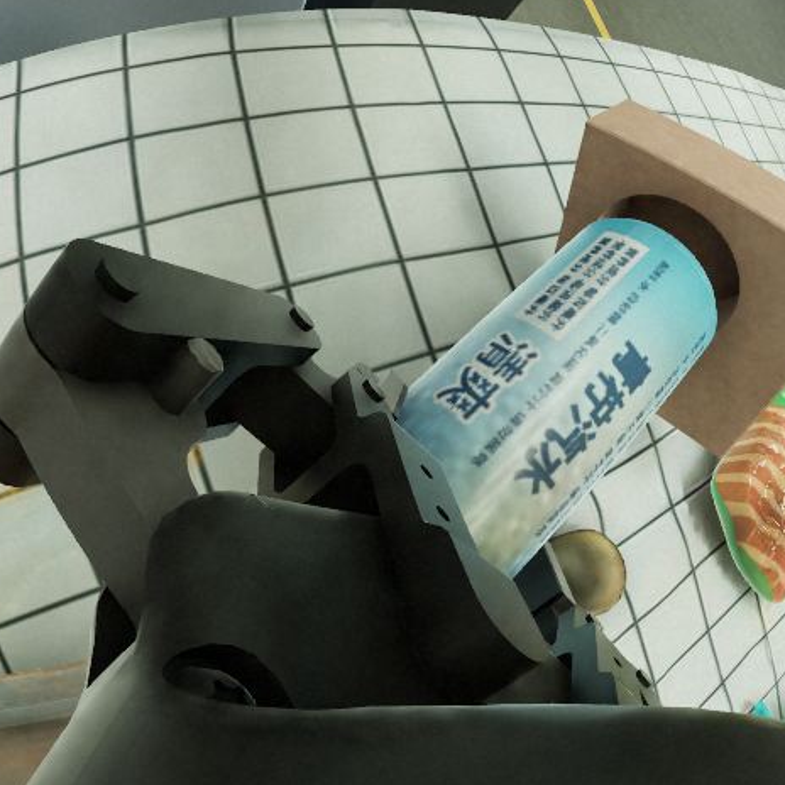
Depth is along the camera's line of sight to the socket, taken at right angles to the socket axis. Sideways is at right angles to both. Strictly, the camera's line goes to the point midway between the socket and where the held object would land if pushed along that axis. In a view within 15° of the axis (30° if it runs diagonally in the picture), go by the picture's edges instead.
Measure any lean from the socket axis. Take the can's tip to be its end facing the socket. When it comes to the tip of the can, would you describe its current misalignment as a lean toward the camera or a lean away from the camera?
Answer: Toward

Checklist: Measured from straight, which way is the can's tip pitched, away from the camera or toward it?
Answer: The tip is pitched 12° toward the camera.

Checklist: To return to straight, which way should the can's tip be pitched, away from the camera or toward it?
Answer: The tip should be pitched 12° away from the camera.
